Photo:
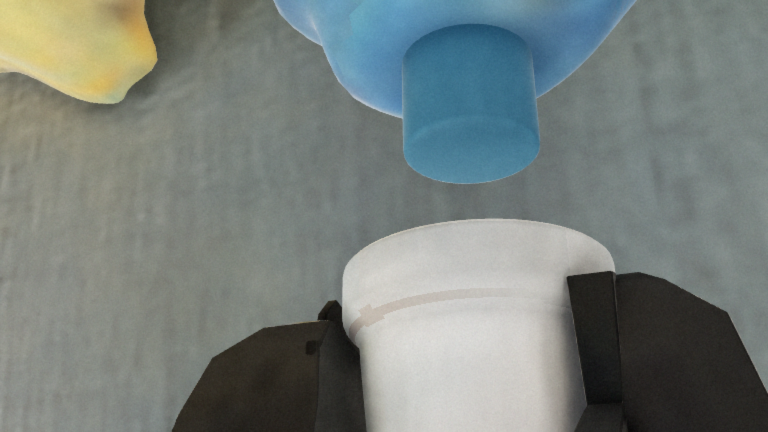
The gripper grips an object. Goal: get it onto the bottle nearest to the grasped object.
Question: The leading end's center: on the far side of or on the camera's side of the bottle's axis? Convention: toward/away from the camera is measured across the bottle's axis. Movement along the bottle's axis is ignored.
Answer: camera's side
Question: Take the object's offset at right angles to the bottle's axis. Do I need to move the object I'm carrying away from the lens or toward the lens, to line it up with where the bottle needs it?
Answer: I need to move it away from the lens.
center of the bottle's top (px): (471, 154)
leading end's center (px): (476, 271)
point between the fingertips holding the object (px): (493, 335)
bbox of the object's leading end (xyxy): [343, 216, 612, 314]
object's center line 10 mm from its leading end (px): (482, 377)
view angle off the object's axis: 68.9°
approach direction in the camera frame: [0.00, -0.91, 0.42]
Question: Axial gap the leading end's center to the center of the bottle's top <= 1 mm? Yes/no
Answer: no
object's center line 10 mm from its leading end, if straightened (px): (481, 377)
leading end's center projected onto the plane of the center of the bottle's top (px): (468, 106)
